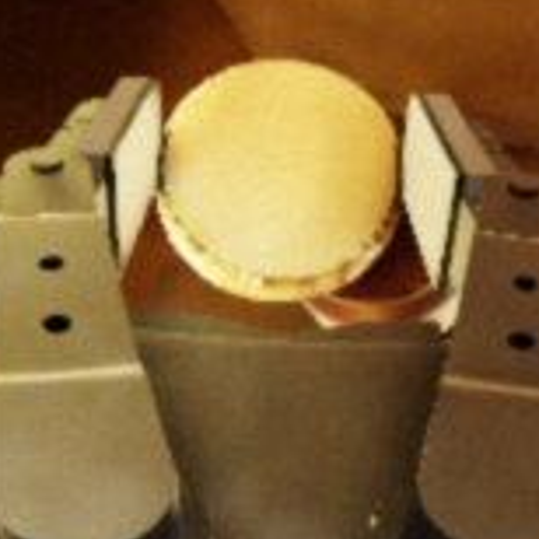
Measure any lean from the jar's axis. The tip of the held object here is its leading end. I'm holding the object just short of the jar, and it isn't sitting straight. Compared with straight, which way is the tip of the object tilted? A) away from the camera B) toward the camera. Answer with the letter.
A
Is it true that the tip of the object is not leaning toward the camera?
Yes
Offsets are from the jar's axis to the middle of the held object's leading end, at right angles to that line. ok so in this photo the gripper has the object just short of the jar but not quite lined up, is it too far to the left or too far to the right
too far to the left
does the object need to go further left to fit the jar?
no
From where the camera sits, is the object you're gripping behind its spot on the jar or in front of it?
Behind
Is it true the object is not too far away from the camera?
No
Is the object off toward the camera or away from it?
away
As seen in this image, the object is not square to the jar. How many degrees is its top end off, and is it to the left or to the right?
13 degrees, to the right
